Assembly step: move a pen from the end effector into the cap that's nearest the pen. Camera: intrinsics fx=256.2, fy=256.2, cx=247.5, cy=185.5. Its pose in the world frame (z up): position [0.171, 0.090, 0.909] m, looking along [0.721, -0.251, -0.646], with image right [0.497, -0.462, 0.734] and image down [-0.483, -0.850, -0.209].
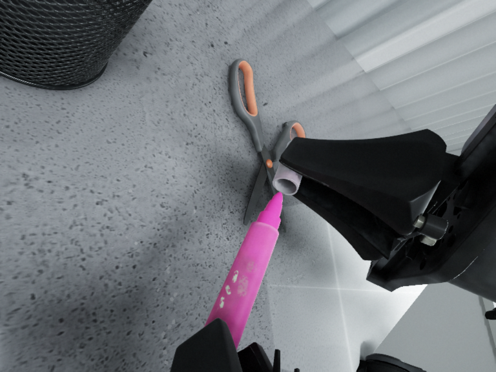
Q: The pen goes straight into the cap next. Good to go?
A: Yes. It's lined up and straight, so slide it straight in.
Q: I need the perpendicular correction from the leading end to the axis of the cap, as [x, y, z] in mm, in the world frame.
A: [-0.1, 0.0, 2.3]
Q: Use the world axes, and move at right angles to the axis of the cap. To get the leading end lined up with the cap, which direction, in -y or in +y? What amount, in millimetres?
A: 0.0 mm
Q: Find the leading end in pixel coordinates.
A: [280, 192]
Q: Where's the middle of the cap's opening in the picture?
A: [285, 186]
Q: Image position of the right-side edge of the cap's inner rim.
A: [296, 190]
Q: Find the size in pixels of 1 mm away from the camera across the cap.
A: 1.1
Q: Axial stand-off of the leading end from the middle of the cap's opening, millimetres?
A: 4.0 mm
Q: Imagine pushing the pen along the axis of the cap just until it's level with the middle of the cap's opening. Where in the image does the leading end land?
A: [282, 187]
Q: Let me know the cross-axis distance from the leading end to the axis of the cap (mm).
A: 2.3
